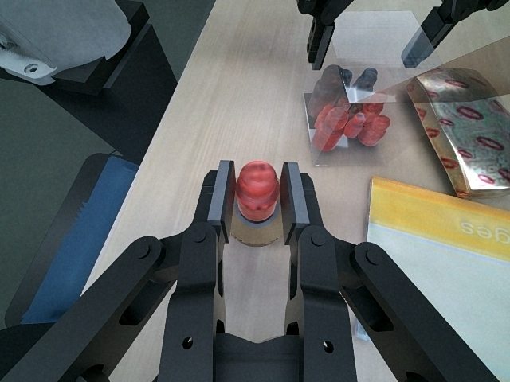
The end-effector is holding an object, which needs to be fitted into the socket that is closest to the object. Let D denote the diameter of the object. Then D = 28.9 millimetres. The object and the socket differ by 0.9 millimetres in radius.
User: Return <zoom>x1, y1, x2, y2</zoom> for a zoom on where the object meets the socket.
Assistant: <zoom>180, 160, 290, 270</zoom>
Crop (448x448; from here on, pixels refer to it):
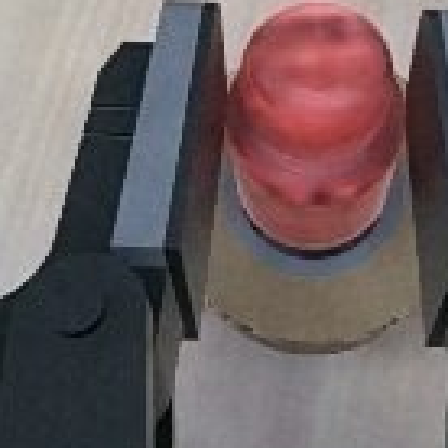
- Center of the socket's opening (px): (313, 186)
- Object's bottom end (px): (312, 176)
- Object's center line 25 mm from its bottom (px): (314, 132)
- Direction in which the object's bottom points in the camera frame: [0.00, 0.35, 0.94]
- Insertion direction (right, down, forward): [0.00, 0.35, 0.94]
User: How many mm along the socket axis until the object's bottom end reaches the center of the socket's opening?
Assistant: Unclear from this far: about 0 to 16 mm. A closer look would help.
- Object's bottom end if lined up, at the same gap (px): (313, 168)
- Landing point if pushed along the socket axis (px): (312, 194)
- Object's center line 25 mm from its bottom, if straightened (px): (313, 133)
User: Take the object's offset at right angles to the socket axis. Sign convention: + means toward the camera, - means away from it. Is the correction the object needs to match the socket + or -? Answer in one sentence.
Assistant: The correction is -.
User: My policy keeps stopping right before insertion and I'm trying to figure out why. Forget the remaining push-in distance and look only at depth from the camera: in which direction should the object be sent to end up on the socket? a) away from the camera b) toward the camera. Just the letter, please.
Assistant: a
